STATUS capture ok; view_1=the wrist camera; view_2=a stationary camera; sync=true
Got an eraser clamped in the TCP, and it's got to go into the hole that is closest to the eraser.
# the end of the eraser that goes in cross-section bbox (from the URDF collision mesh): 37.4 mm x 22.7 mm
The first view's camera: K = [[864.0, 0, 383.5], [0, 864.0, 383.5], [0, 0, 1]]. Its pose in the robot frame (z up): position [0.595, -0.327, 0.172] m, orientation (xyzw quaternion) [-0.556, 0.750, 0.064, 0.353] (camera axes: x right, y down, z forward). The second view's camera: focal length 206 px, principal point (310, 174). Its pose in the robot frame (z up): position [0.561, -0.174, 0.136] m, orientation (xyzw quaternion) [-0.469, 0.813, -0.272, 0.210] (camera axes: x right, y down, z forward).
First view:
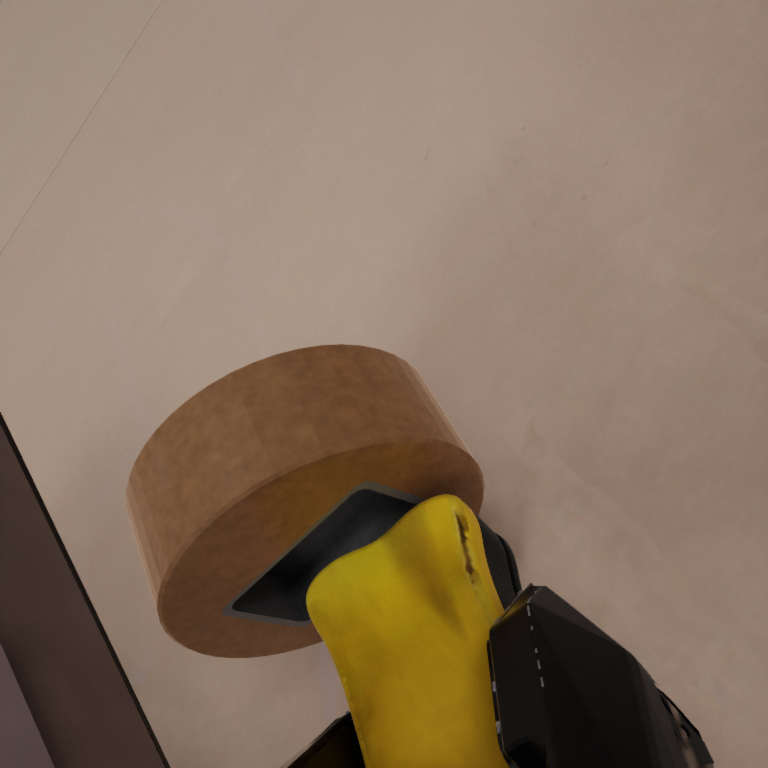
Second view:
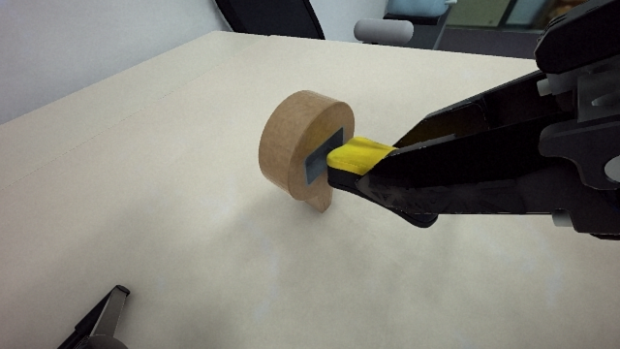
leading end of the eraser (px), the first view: (400, 553)
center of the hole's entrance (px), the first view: (332, 559)
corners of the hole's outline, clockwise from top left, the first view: (225, 610), (362, 485), (434, 510), (306, 622)
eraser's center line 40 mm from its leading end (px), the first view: (472, 736)
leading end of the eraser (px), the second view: (339, 158)
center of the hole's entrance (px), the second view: (325, 155)
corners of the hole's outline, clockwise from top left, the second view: (304, 160), (343, 125), (342, 152), (308, 185)
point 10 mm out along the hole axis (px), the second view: (338, 162)
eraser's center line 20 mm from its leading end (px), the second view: (365, 167)
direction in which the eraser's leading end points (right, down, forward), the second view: [-0.72, -0.33, 0.61]
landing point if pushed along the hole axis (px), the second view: (334, 156)
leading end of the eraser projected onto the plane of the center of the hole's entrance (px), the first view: (391, 536)

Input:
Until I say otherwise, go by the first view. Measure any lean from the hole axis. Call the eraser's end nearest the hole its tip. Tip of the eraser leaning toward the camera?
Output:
No

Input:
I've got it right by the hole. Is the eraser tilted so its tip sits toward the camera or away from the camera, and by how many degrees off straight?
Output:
Tip away from the camera, 10°

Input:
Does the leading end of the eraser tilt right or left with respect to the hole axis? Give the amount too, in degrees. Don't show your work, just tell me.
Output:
right, 5°

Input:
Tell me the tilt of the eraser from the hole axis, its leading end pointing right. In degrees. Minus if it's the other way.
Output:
5

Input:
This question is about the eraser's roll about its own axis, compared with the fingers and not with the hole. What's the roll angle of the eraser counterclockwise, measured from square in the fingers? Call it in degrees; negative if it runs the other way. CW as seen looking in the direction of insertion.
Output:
-3

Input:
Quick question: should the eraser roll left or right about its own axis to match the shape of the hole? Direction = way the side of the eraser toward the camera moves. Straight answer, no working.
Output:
left

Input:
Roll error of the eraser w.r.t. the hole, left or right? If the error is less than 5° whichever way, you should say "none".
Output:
right
